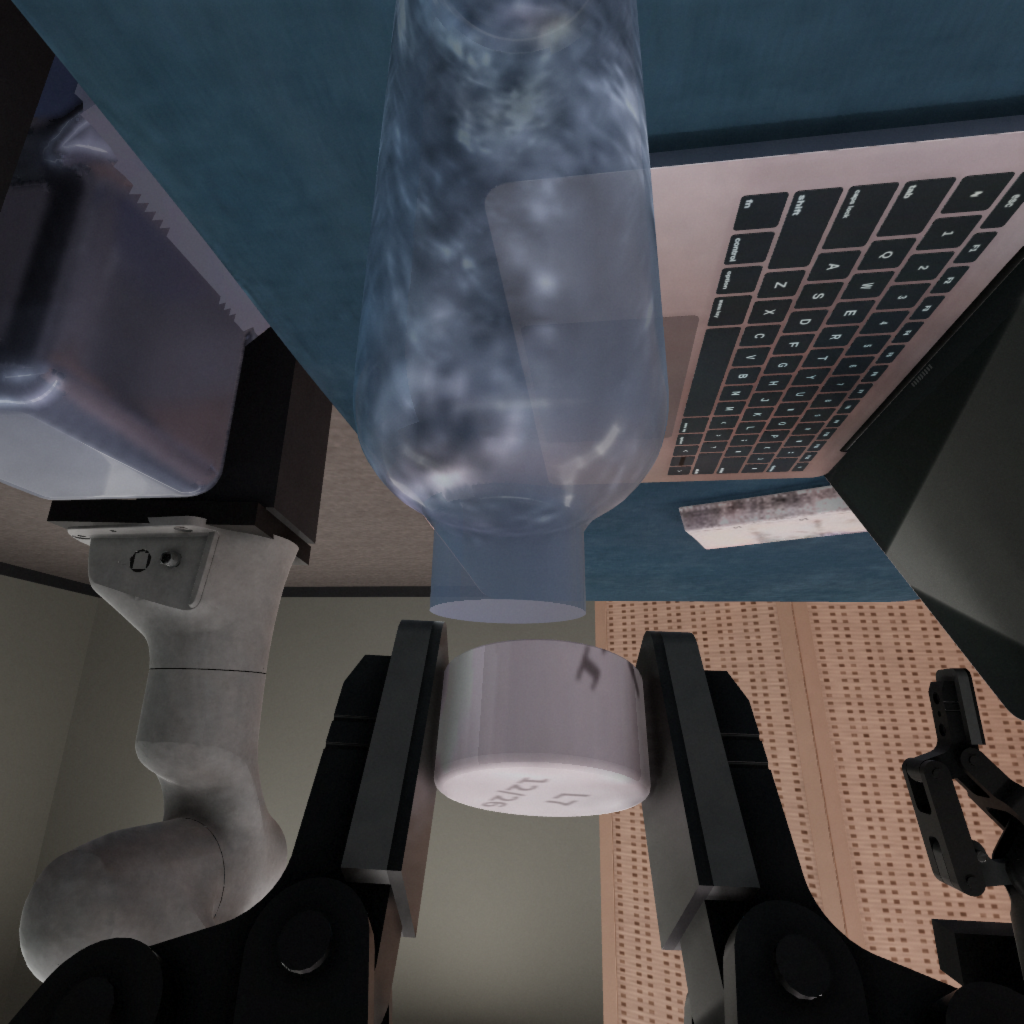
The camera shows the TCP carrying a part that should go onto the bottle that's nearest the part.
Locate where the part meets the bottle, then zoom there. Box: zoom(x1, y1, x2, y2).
zoom(350, 510, 700, 860)
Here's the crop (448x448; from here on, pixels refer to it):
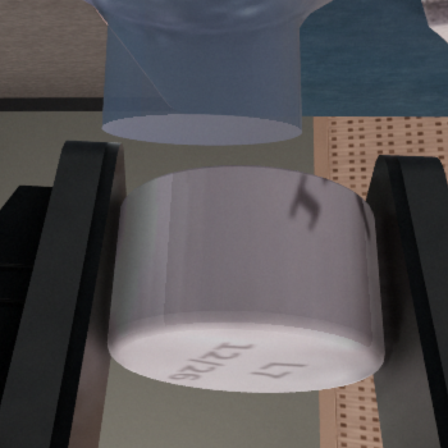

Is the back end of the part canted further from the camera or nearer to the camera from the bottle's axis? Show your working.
If it were straight, the part would be seen about 87° from end-on
It's seen about 68° from end-on
Its back end leans 87 - 68 = 19° nearer to the camera, so its leading end points further from the camera
Final answer: nearer

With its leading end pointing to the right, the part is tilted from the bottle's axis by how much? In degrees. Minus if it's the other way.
1

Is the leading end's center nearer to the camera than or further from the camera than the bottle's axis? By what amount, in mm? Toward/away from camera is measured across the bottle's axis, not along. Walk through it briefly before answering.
Leading end at (246, 219), bottle at (201, 131)
Gap along the axis ≈ 10.9 mm
Pushed straight on, it lands at (246, 134)
Its miss has a component of 1.6 px further from the camera
Scale that way ≈ 1.17 px/mm
Offset = 1.6 / 1.17 = 1.4 mm
Final answer: further, 1.4 mm

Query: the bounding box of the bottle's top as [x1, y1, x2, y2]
[103, 114, 302, 145]

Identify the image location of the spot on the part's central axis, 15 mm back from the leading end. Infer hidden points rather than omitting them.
(243, 343)

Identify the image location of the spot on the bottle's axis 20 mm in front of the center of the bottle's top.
(197, 294)

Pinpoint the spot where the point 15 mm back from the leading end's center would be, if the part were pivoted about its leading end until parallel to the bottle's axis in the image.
(245, 347)
